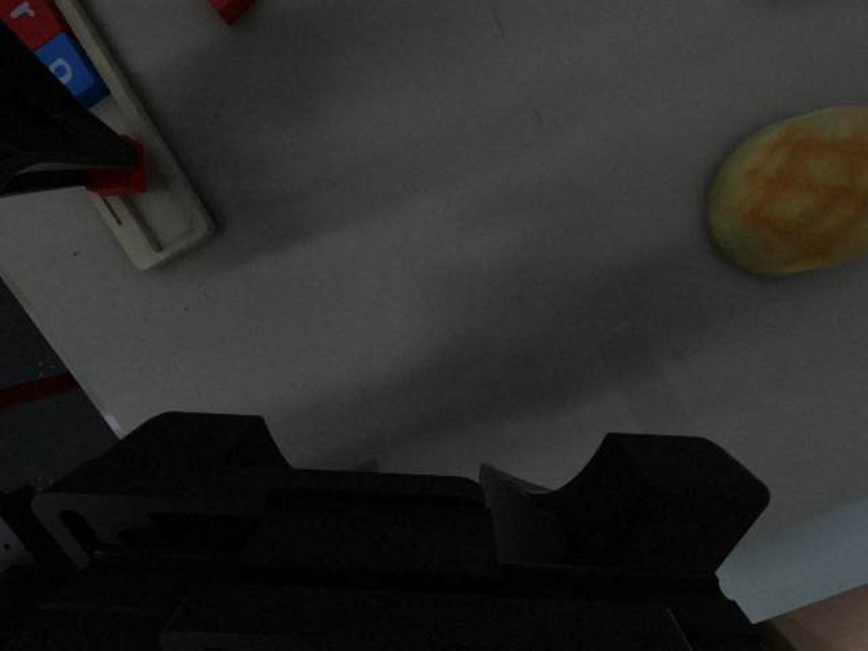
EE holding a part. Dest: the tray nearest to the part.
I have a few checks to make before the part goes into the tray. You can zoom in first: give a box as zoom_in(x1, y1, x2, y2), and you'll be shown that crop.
zoom_in(40, 10, 340, 310)
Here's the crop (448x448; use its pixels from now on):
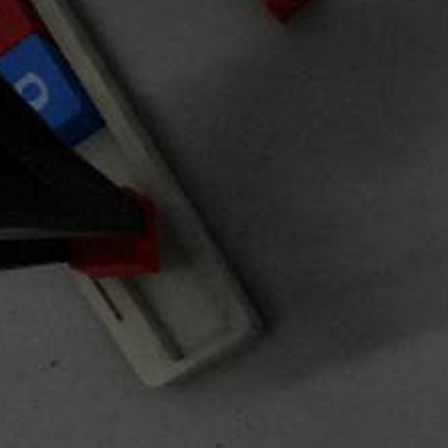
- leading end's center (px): (124, 239)
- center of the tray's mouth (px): (136, 239)
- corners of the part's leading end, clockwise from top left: (88, 206), (154, 198), (160, 273), (94, 279)
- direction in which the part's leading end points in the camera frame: [0.07, -0.03, 1.00]
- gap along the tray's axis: 3.3 mm
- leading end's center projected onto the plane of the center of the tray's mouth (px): (132, 242)
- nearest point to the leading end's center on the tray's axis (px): (128, 236)

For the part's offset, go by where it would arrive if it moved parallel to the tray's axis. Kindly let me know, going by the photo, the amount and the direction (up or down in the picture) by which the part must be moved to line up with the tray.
Up, 1.6 mm

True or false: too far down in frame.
True

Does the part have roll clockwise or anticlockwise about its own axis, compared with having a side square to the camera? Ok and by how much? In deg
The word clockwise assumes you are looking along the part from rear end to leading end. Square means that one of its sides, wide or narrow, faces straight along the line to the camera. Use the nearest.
anticlockwise, 27 degrees

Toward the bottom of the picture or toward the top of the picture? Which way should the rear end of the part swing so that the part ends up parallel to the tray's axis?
down

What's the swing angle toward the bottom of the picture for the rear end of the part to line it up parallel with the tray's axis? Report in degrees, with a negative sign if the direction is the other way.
6

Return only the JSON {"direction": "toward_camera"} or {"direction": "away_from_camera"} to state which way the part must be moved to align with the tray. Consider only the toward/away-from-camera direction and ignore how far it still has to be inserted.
{"direction": "toward_camera"}

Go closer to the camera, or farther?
Closer.

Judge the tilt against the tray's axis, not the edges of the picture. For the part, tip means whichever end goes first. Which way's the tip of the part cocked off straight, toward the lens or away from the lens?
Toward

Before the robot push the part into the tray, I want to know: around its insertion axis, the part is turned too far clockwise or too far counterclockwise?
Too far clockwise

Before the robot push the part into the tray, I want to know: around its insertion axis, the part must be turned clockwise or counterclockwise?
Counterclockwise

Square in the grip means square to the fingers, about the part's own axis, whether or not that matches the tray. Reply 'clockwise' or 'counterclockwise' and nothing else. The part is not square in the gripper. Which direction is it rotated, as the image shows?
clockwise

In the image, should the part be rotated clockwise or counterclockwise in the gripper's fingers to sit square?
counterclockwise
